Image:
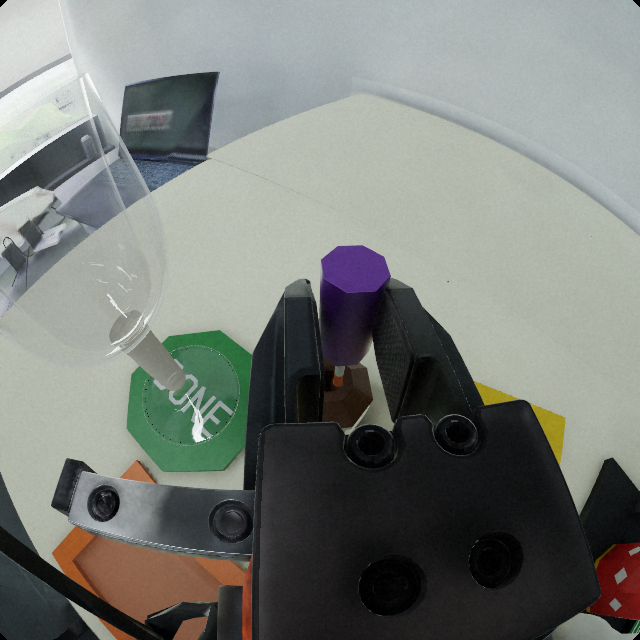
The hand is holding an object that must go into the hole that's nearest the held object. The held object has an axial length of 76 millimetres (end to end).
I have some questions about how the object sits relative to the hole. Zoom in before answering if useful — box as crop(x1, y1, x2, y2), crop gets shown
crop(290, 350, 390, 450)
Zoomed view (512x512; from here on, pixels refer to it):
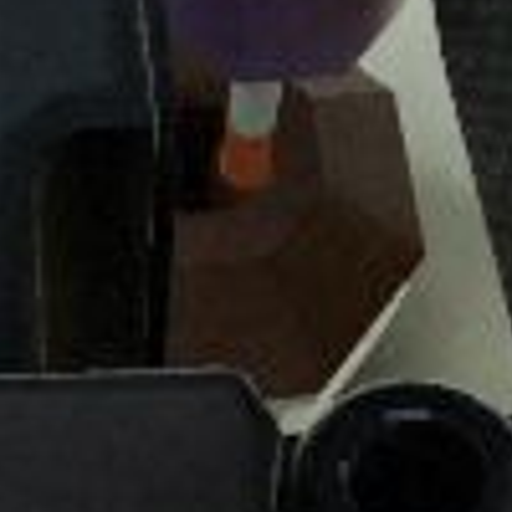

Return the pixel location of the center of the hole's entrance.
(203, 152)

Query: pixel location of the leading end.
(242, 172)

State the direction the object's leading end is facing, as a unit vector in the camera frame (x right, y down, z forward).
[-0.02, 0.58, 0.81]

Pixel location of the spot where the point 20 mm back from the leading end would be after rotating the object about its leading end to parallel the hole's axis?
(258, 83)

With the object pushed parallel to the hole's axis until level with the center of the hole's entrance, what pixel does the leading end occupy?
(240, 181)

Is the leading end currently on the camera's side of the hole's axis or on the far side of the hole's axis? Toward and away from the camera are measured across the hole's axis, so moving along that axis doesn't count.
Camera's side

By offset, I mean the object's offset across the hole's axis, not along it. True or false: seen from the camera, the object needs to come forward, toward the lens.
False

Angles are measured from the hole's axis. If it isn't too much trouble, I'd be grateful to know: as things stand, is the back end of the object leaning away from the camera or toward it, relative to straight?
Away

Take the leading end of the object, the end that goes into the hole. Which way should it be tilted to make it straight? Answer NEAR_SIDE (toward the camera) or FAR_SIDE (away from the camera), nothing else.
FAR_SIDE
